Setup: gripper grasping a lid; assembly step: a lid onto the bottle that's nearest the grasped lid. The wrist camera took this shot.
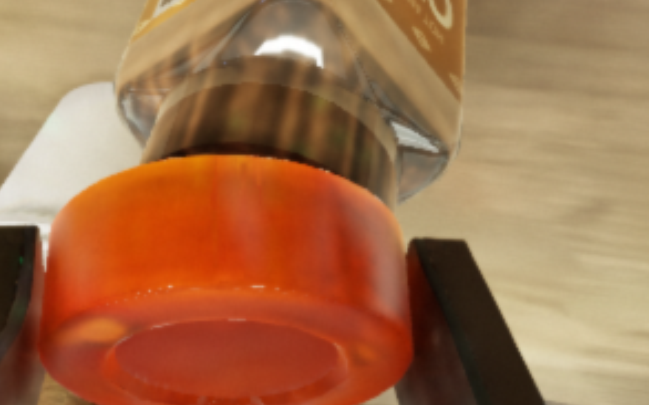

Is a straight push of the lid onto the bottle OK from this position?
No. Tilt the lid's back end 12.1° left and 6.6° toward the camera, pivoting on its leading end. Shift the lid 3 mm right and 6 mm away from the camera. Then slide it straight on.
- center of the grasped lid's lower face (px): (227, 256)
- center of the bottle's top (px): (255, 239)
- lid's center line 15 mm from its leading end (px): (226, 368)
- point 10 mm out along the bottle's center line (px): (242, 298)
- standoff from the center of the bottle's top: 8 mm
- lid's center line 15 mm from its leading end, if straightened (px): (201, 358)
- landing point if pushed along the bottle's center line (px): (239, 208)
